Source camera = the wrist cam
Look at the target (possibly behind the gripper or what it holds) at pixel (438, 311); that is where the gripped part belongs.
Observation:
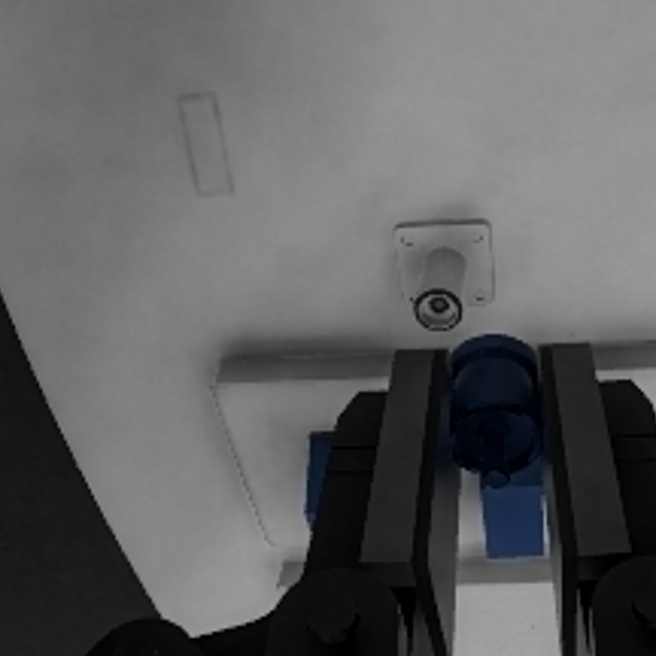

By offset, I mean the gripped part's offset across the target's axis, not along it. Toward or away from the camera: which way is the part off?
Toward the camera

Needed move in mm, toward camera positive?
-4.2 mm

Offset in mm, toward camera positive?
4.2 mm

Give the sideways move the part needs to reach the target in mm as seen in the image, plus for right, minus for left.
-9.4 mm

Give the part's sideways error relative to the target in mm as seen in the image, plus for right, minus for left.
+9.4 mm

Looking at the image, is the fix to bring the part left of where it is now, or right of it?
The fix is to bring it left.
